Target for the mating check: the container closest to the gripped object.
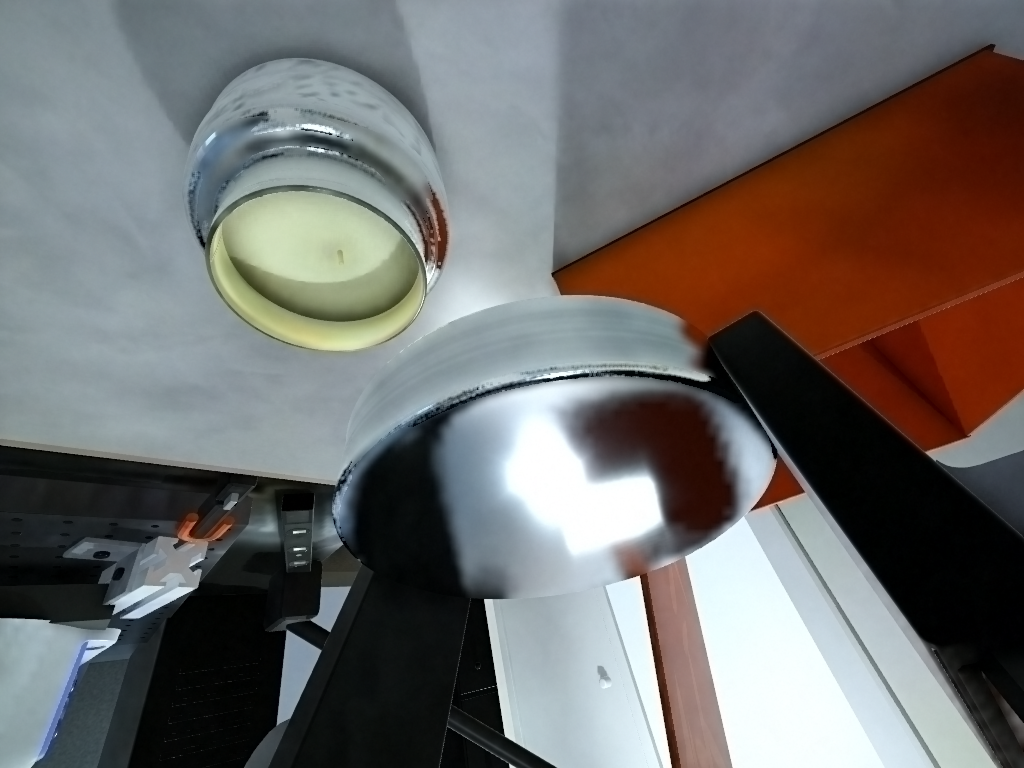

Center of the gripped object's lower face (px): (544, 454)
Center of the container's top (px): (326, 285)
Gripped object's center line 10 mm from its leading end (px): (554, 507)
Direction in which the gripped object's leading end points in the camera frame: [-0.10, -0.70, 0.71]
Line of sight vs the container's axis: 39°
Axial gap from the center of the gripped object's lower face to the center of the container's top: 74.5 mm
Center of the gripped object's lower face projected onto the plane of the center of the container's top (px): (476, 218)
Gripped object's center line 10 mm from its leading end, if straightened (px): (560, 510)
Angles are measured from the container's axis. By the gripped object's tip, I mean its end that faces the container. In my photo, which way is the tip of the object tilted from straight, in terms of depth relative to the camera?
Away from the camera
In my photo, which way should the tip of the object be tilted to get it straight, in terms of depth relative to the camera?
Toward the camera
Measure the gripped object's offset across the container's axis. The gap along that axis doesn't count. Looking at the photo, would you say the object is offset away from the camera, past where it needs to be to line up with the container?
No
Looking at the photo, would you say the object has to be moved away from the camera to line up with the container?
Yes
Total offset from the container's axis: 48.5 mm
